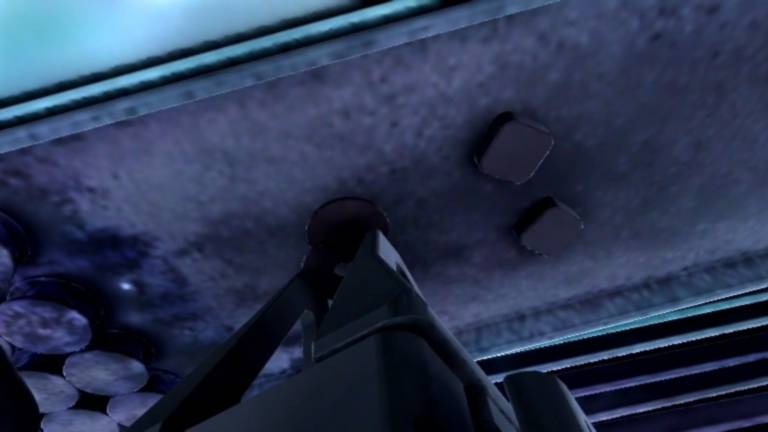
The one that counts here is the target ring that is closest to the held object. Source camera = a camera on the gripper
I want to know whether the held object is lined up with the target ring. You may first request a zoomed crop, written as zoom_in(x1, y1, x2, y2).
zoom_in(250, 160, 450, 360)
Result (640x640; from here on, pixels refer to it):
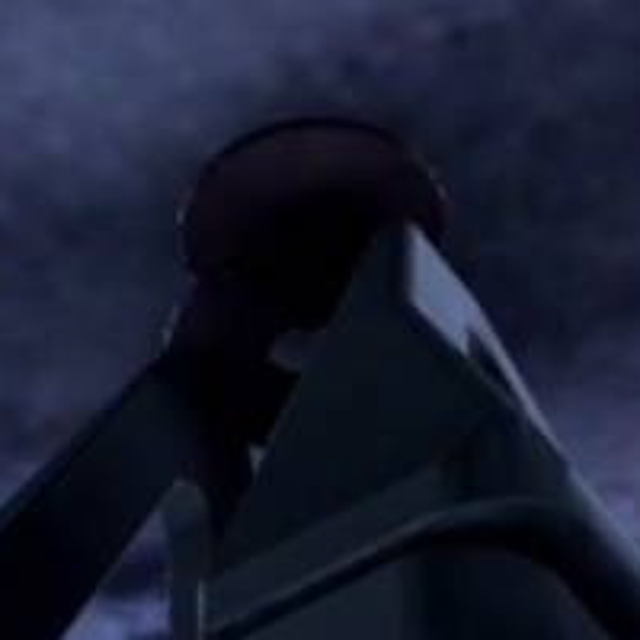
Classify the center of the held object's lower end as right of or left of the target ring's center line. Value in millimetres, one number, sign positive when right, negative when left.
-2.2
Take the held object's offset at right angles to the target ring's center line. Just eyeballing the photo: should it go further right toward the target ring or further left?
It should go further right.
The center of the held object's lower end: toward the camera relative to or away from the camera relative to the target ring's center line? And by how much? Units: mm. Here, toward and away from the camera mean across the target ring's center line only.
Away, 4.9 mm
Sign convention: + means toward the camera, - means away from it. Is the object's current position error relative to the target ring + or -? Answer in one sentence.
The error is -.
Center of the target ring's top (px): [314, 236]
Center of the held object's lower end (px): [306, 342]
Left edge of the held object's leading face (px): [166, 359]
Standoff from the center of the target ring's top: 11.2 mm
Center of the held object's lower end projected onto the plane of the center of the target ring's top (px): [299, 272]
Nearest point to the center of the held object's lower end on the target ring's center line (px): [323, 306]
